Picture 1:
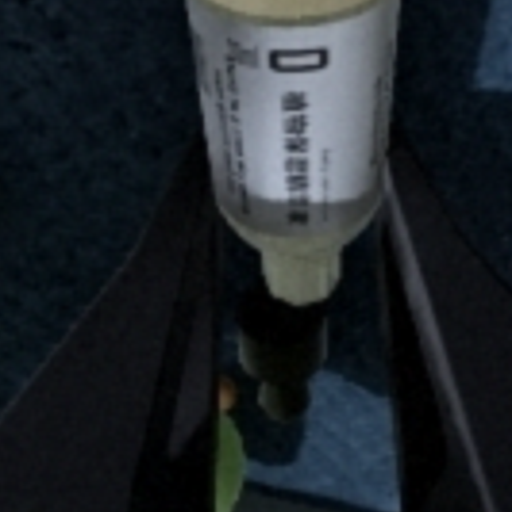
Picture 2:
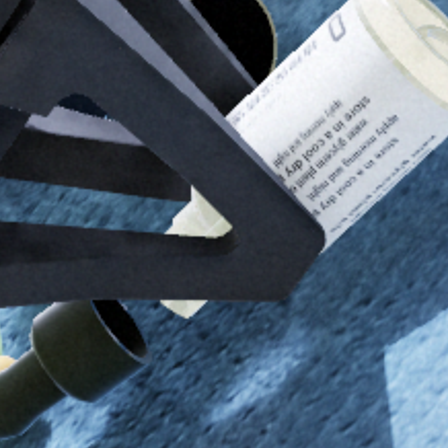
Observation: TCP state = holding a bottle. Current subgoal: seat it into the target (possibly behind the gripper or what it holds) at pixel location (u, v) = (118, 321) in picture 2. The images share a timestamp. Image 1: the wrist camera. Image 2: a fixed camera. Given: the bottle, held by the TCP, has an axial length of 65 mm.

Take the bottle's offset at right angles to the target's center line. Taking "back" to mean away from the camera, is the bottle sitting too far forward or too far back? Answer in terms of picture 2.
too far forward
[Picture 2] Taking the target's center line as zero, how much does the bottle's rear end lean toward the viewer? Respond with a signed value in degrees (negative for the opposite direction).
4
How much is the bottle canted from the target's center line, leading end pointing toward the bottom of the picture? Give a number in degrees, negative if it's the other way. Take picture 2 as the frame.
6
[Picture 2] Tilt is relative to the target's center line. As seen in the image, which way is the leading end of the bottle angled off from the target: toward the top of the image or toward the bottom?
bottom
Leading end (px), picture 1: (301, 276)
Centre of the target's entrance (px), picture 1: (280, 312)
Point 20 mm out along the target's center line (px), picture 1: (275, 233)
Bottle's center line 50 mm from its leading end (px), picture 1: (293, 33)
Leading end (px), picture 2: (164, 287)
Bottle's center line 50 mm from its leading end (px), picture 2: (373, 91)
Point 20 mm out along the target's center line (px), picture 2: (209, 253)
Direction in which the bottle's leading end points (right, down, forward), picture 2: [-0.68, 0.65, 0.35]
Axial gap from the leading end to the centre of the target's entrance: 12 mm
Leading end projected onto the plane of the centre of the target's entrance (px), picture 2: (112, 326)
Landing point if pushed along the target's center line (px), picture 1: (303, 320)
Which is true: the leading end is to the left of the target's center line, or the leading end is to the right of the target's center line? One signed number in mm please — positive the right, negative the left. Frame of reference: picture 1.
4
